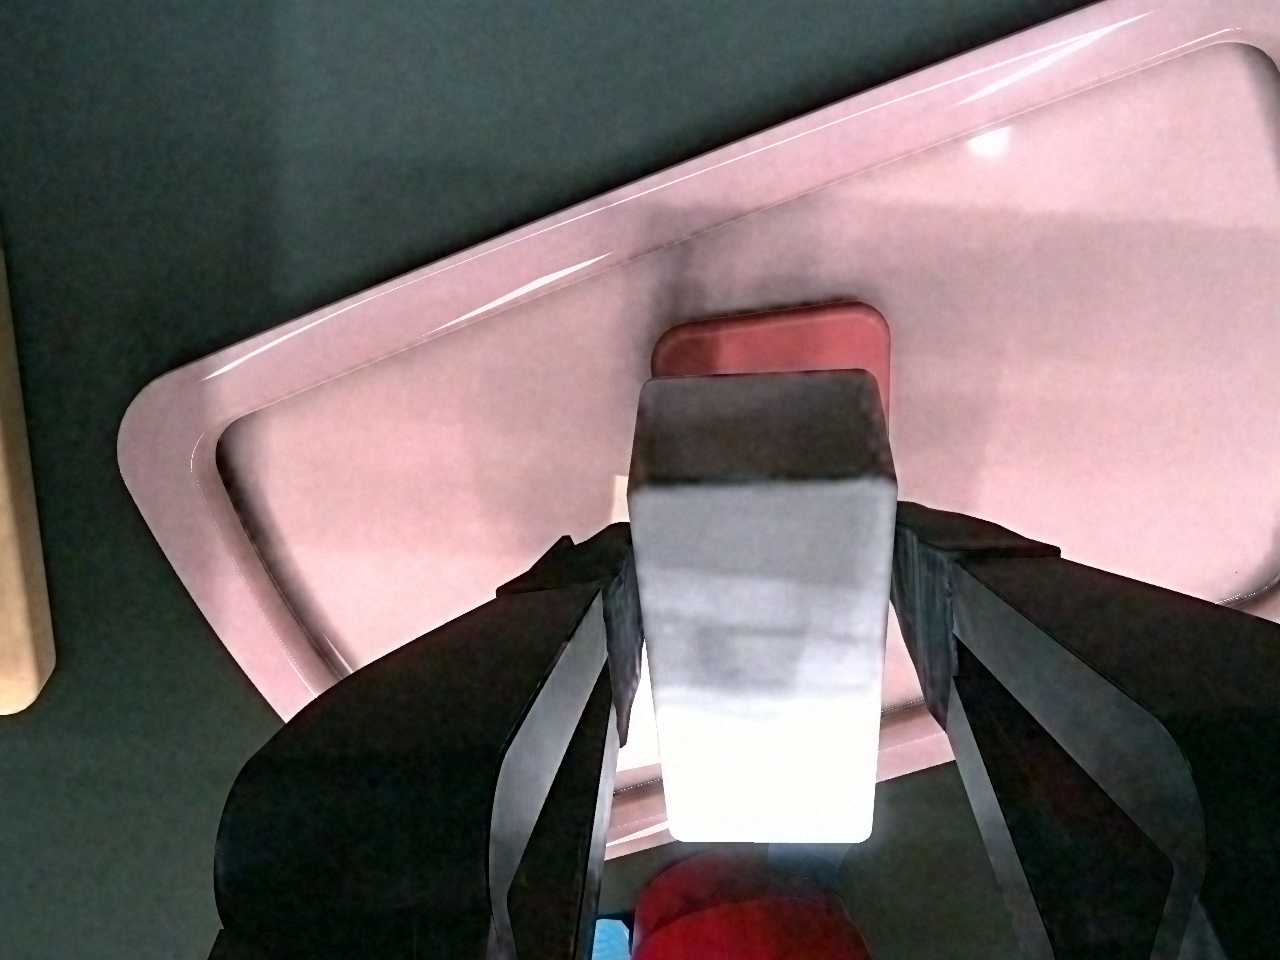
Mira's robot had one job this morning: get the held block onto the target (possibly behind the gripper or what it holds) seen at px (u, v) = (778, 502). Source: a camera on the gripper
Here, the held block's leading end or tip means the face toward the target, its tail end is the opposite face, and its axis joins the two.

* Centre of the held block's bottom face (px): (762, 564)
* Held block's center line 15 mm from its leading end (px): (764, 636)
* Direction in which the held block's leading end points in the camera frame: [0.07, -0.62, 0.78]
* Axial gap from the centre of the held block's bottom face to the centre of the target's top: 37 mm
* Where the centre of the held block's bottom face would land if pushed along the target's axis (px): (730, 440)
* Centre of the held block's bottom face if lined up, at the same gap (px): (817, 631)
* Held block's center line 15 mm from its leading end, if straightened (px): (778, 629)
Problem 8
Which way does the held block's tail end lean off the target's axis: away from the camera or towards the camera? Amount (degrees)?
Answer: 3° away
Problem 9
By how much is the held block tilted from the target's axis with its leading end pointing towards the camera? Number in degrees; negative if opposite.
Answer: 3
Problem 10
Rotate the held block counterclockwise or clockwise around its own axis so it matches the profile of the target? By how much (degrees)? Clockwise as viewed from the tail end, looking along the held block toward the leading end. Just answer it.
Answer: 1° counterclockwise
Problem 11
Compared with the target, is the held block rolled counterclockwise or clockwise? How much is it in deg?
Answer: 1° clockwise
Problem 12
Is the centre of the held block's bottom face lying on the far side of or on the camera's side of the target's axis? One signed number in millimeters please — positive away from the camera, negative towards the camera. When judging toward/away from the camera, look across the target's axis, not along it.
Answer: -16
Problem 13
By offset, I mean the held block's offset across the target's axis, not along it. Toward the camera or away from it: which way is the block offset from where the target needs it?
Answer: Toward
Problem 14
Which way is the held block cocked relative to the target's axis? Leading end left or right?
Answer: Right
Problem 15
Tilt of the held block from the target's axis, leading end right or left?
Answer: Right
